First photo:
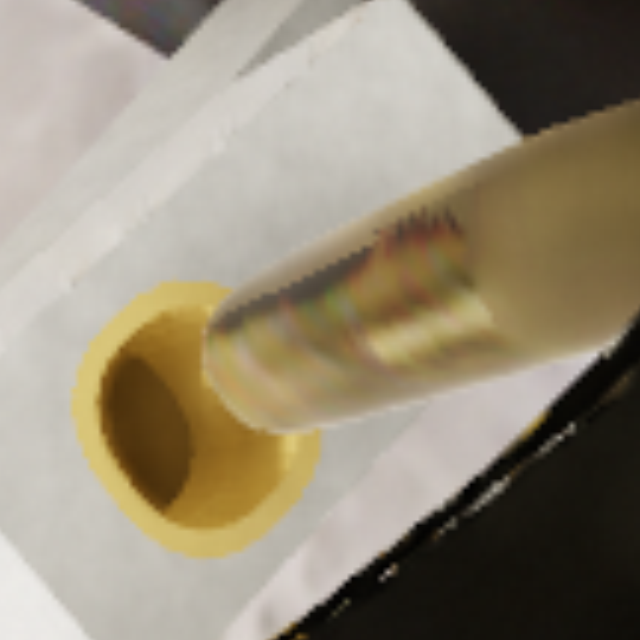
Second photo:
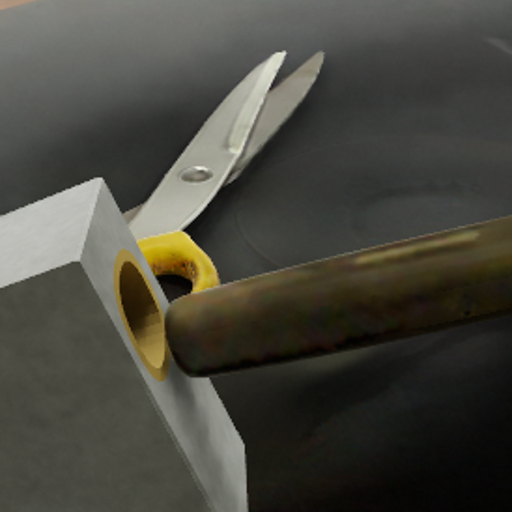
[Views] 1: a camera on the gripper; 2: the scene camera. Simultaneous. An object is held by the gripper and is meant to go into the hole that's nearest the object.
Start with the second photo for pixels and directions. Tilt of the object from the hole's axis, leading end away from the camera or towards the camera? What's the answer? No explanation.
Towards
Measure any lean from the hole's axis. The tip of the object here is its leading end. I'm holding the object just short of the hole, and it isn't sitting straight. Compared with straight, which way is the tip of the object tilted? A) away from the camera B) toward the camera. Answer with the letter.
B
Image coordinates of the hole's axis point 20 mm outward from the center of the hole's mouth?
(277, 268)
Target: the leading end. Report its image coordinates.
(171, 341)
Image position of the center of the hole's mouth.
(142, 312)
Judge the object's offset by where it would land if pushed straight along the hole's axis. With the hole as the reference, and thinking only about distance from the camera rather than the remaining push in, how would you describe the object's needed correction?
Closer to the camera
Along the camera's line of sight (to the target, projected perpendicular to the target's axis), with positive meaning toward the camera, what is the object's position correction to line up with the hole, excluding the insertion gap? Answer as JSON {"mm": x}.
{"mm": 3.0}
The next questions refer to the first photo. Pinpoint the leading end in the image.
(260, 358)
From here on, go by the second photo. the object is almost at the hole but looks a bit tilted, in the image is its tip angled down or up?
its tip is angled up.
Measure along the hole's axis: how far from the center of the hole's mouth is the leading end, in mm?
1.8 mm
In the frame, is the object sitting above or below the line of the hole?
Below
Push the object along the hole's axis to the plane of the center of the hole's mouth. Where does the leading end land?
(160, 344)
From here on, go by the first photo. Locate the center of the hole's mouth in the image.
(200, 415)
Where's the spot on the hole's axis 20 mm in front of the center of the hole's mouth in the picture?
(296, 390)
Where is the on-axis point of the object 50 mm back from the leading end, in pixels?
(604, 230)
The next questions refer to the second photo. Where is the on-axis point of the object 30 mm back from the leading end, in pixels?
(389, 291)
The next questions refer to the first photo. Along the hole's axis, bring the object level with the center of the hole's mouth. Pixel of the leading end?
(252, 360)
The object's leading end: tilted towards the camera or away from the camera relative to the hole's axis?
Towards
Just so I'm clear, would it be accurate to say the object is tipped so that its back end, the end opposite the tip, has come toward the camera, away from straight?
No
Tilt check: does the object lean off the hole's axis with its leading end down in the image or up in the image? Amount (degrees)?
Down, 2 degrees
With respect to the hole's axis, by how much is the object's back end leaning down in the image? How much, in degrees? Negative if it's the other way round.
-2
